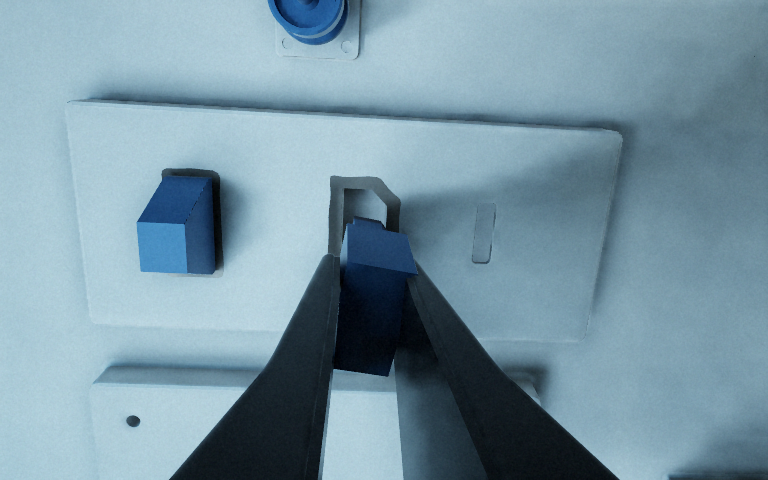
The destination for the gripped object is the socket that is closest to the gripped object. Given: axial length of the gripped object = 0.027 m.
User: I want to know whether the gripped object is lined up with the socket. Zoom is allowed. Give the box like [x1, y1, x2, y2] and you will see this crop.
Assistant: [280, 130, 480, 330]
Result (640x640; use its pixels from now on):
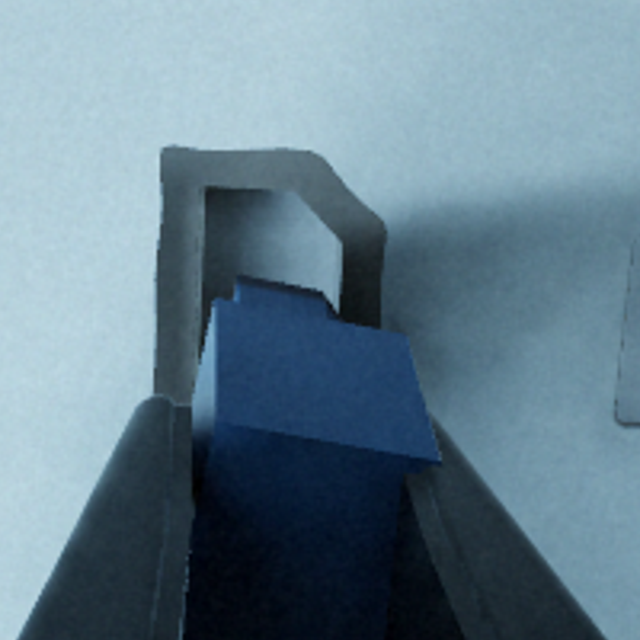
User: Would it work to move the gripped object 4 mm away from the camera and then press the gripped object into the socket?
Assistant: Not yet. That move goes the wrong way. Swing the gripped object's back end 2 degrees left and 7 degrees toward the camera, pivoting on its leading end. Move the gripped object 4 mm toward the camera. Then slide it straight in.
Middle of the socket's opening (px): (266, 321)
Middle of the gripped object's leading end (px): (268, 396)
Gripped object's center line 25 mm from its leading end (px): (283, 598)
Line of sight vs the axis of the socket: 16 degrees
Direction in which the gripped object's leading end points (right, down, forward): [-0.07, -0.41, 0.91]
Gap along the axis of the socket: 4 mm
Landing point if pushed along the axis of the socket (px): (268, 379)
